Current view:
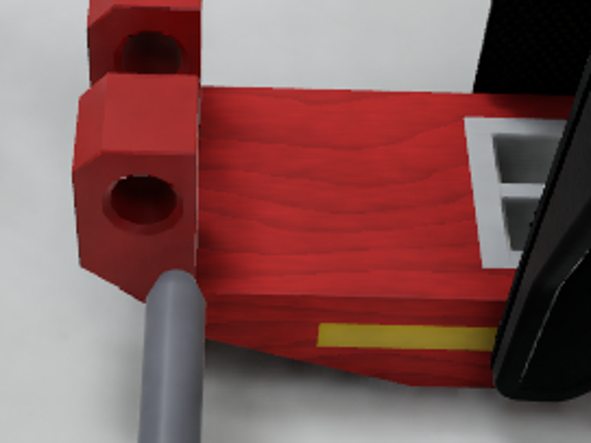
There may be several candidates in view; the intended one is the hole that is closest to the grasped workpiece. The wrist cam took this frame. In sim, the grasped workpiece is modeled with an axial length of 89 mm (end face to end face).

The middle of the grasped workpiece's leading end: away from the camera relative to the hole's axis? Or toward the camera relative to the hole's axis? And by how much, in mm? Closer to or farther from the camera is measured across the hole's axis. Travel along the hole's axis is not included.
Away, 7.4 mm
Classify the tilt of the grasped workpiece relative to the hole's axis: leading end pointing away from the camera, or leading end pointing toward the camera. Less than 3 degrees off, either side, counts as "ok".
ok
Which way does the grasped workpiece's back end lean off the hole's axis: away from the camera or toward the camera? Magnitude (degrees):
Away, 1.7 degrees
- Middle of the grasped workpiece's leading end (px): (176, 280)
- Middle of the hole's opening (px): (151, 60)
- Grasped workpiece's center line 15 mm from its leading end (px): (172, 370)
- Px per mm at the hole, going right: 7.1
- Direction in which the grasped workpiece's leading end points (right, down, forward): [0.02, -0.86, 0.51]
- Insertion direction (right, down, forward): [0.01, -0.84, 0.54]
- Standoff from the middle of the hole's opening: 34.7 mm
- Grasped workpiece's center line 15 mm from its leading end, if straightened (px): (173, 368)
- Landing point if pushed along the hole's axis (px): (183, 103)
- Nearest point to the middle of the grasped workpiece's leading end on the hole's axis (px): (141, 239)
